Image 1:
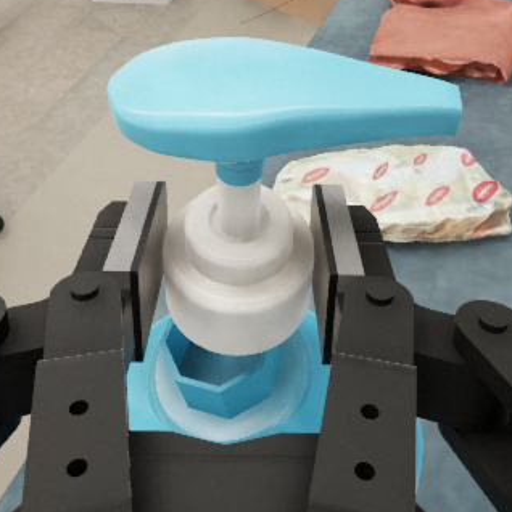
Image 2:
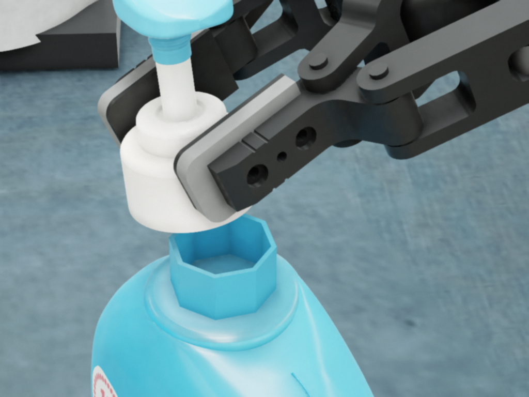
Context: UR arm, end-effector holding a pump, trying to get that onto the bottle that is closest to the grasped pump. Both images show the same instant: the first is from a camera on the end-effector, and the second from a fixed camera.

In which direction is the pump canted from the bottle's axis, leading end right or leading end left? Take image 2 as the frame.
Right
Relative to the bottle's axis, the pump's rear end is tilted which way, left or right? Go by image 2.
Left
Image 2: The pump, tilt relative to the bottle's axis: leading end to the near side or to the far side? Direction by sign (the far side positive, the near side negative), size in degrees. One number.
-7
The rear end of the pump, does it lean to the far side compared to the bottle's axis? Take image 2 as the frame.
Yes
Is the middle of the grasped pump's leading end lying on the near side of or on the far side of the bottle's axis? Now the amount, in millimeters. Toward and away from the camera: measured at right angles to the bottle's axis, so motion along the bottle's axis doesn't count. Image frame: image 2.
3.8 mm to the far side
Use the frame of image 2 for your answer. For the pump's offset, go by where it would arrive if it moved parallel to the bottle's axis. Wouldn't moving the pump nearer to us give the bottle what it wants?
Yes
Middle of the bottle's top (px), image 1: [217, 334]
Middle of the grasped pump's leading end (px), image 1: [238, 287]
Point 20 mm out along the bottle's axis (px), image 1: [202, 292]
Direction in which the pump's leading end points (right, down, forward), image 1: [-0.03, 0.75, 0.66]
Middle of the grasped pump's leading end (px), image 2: [192, 197]
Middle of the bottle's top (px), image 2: [222, 241]
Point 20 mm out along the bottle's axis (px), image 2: [221, 185]
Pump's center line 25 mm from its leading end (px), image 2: [181, 117]
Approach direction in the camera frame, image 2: [0.00, 0.78, 0.63]
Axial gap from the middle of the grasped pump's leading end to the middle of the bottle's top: 13.1 mm
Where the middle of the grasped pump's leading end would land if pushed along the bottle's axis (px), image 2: [194, 233]
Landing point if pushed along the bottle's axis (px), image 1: [246, 315]
